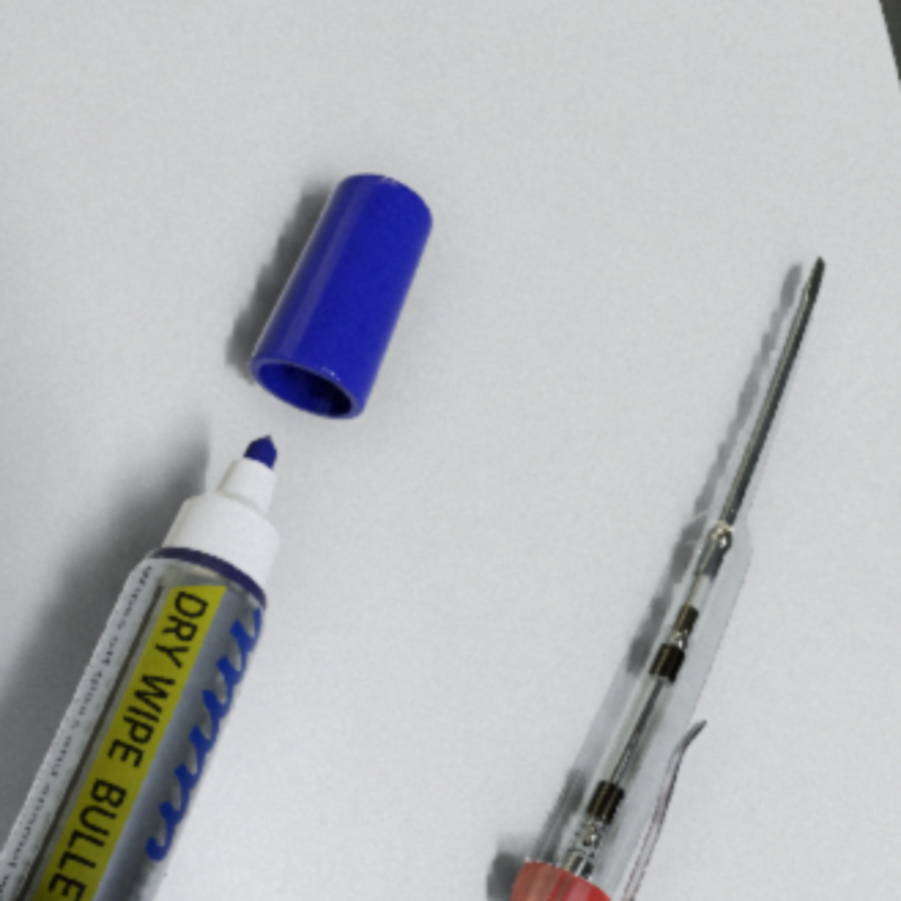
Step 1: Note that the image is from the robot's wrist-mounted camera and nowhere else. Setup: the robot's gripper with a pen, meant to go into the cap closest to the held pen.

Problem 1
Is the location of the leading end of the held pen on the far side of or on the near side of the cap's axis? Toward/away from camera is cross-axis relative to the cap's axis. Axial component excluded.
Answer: near side

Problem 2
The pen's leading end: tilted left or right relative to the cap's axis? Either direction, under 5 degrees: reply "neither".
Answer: neither

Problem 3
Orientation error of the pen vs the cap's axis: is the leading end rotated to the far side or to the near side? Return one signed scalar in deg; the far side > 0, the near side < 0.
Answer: +11.7
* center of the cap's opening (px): x=305, y=389
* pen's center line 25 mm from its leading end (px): x=206, y=581
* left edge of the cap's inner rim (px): x=258, y=369
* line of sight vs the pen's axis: 59.2 degrees
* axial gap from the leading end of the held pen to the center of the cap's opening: 12.2 mm
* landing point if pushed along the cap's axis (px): x=301, y=361
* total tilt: 11.7 degrees
